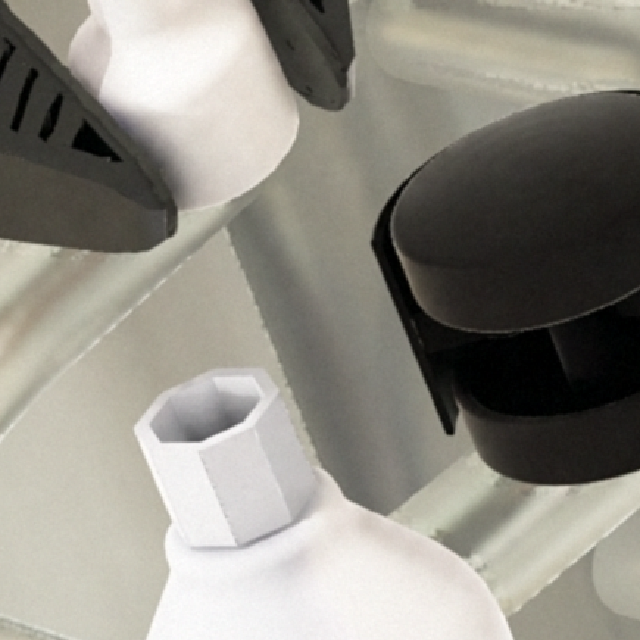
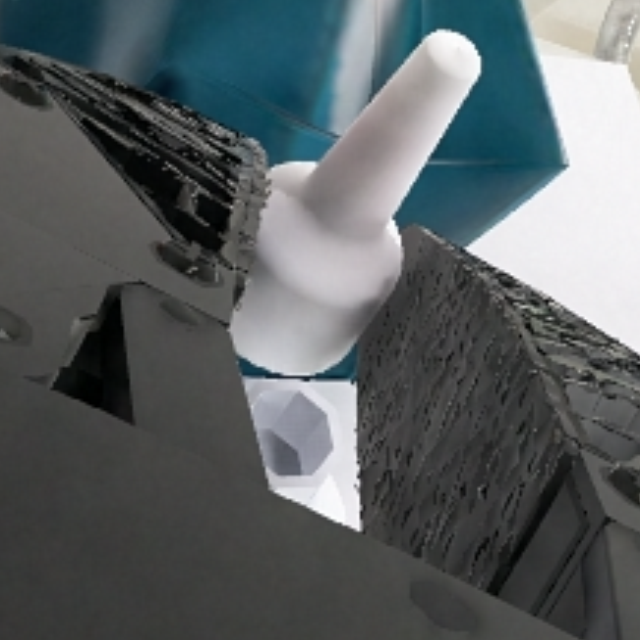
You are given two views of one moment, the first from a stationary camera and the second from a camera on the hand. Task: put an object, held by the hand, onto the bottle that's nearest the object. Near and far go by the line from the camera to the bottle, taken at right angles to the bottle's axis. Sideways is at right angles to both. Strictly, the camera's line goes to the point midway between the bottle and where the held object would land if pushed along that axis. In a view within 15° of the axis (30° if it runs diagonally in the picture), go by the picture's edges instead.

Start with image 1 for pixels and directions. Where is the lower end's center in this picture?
(204, 149)
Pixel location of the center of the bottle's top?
(206, 409)
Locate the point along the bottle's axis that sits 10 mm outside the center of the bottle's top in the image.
(170, 323)
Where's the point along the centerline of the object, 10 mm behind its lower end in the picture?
(171, 70)
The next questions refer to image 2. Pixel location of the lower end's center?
(272, 304)
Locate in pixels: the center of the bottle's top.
(288, 432)
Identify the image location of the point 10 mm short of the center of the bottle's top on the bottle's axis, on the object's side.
(315, 395)
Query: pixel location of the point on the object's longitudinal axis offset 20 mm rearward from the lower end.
(353, 192)
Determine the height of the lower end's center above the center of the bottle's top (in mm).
23.6
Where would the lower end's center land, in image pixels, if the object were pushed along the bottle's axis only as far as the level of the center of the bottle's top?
(212, 399)
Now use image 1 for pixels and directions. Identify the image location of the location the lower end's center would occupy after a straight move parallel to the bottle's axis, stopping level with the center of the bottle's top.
(287, 353)
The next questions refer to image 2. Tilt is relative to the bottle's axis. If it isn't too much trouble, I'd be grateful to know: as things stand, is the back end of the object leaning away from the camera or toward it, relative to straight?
Away
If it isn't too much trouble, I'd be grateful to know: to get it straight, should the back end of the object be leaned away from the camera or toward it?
Toward
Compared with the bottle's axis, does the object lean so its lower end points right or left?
left
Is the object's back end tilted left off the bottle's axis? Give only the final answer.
no
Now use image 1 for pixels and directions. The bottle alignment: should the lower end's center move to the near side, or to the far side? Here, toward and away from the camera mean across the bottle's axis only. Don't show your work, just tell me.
near side
